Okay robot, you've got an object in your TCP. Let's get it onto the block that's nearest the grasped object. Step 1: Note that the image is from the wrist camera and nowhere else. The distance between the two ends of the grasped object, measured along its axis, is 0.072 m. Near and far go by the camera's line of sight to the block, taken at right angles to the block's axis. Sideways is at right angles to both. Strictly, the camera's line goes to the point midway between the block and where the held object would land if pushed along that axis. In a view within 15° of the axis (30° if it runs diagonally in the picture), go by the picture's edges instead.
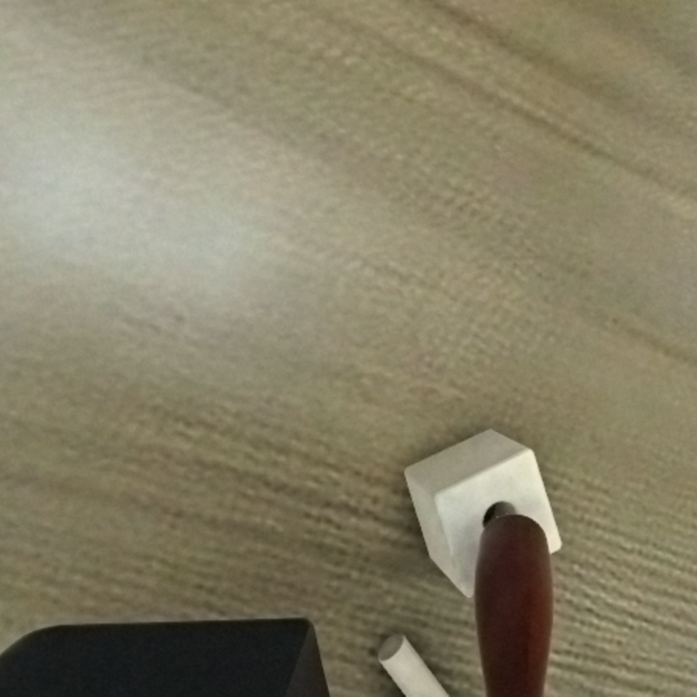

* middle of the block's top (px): x=501, y=522
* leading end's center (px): x=513, y=542
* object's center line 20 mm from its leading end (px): x=515, y=600
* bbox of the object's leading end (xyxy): [478, 511, 547, 572]
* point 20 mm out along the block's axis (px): x=536, y=549
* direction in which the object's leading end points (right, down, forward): [0.03, -0.20, 0.98]
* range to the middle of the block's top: 21.0 cm
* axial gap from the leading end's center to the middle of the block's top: 7 mm
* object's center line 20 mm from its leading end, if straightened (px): x=550, y=572
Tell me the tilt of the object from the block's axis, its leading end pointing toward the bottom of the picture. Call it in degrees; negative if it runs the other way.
-27.9
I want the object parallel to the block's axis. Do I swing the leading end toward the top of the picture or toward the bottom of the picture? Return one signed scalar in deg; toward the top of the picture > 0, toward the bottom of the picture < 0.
-27.9
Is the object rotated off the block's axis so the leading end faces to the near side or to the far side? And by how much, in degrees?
7.5 degrees to the far side
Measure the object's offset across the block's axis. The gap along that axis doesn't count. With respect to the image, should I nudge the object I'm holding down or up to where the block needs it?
up
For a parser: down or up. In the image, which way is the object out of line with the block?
down
